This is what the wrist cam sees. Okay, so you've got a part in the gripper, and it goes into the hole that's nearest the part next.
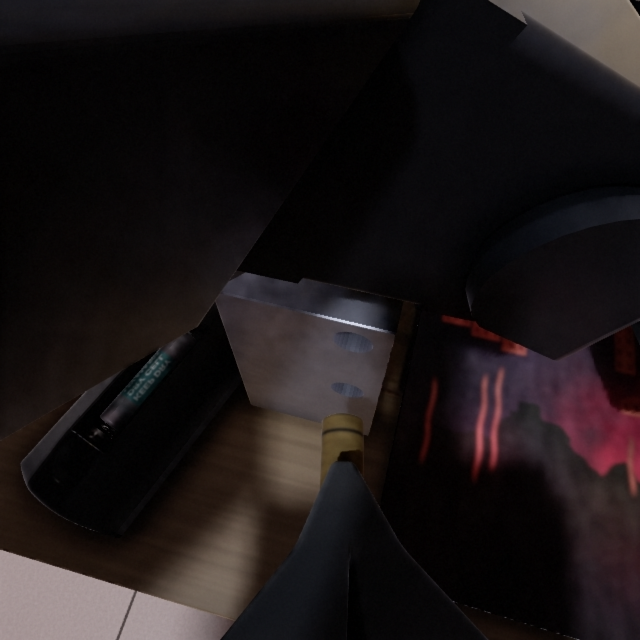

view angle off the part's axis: 67.5 deg
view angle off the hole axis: 63.4 deg
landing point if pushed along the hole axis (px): (360, 346)

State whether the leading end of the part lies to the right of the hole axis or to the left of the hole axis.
right

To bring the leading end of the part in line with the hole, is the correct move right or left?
left

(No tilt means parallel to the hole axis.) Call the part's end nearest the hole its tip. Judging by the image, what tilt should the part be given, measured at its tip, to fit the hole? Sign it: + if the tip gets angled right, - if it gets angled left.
13.1°
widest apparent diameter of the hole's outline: 41 px
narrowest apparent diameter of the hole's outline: 18 px

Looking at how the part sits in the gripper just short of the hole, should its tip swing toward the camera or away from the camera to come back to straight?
Its tip should swing 4.8° toward the camera.
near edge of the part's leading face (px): (344, 408)
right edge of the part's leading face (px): (362, 417)
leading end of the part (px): (342, 416)
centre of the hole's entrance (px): (352, 342)
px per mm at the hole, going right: 3.8
